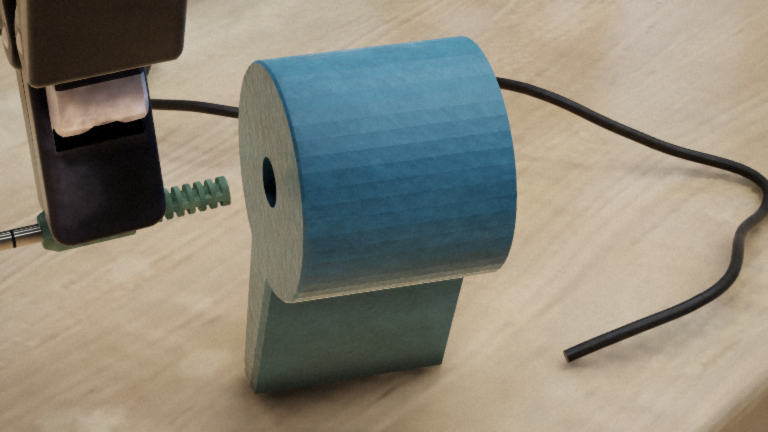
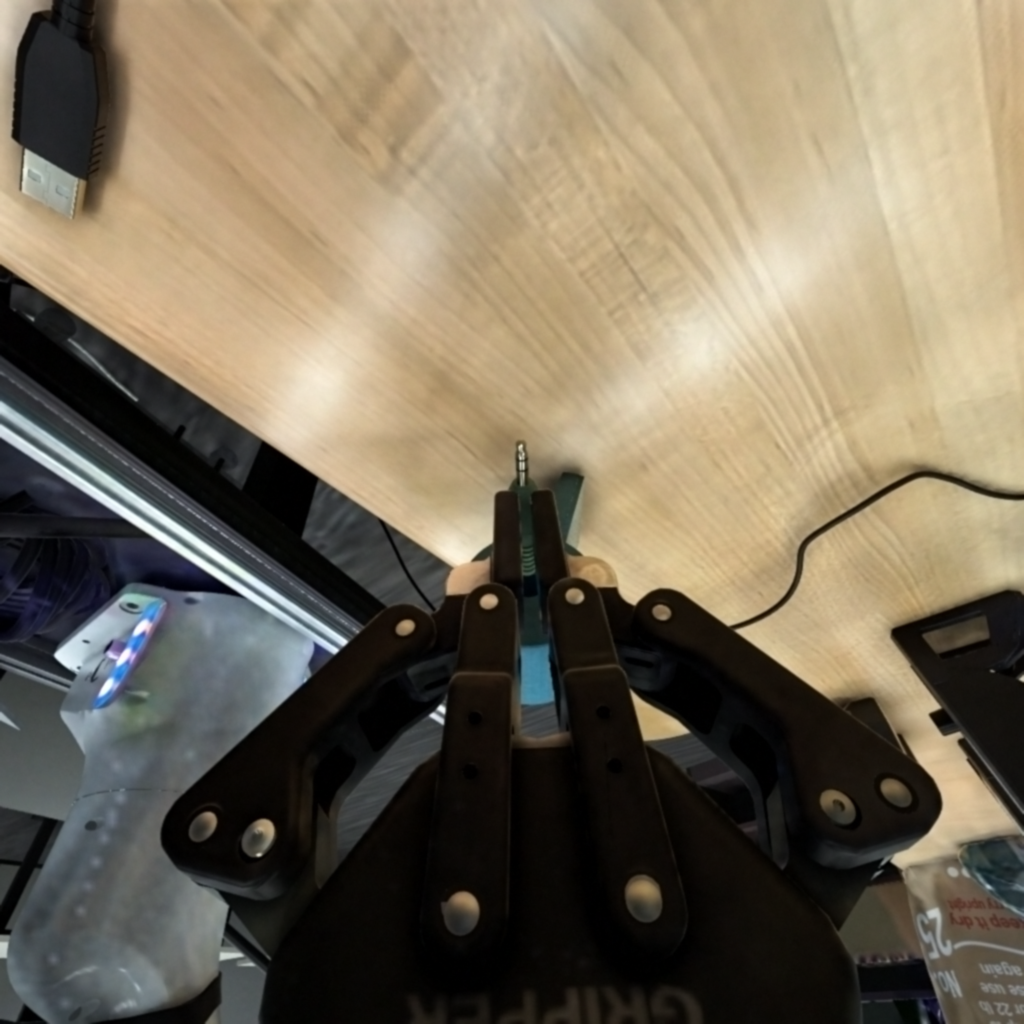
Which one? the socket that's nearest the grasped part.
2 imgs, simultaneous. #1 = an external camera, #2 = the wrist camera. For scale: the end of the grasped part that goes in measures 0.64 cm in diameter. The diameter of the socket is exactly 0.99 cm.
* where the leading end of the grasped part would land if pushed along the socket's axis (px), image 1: x=270, y=184
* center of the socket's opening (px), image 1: x=269, y=182
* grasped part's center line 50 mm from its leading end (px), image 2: x=521, y=442
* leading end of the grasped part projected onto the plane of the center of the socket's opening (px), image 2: x=527, y=584
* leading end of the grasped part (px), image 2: x=527, y=569
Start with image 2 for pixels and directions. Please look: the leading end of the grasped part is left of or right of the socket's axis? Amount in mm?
left, 0.5 mm
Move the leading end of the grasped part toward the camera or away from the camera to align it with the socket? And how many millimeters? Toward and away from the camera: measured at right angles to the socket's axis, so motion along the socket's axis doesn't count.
toward, 0.2 mm
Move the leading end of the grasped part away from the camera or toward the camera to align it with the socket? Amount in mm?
toward, 0.2 mm
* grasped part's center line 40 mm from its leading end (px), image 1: x=21, y=236
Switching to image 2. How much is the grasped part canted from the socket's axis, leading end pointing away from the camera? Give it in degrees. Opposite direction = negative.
-5
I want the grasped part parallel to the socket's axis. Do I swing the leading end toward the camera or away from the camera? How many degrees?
away, 5 degrees
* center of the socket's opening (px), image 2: x=529, y=585
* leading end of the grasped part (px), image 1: x=226, y=190
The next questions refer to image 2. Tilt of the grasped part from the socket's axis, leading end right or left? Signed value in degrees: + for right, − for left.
+1
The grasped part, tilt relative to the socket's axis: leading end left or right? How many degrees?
right, 1 degree
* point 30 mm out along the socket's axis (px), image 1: x=116, y=202
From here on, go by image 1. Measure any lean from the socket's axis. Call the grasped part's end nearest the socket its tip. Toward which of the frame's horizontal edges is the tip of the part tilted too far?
Toward the top edge
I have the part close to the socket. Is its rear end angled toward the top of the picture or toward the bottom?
Bottom
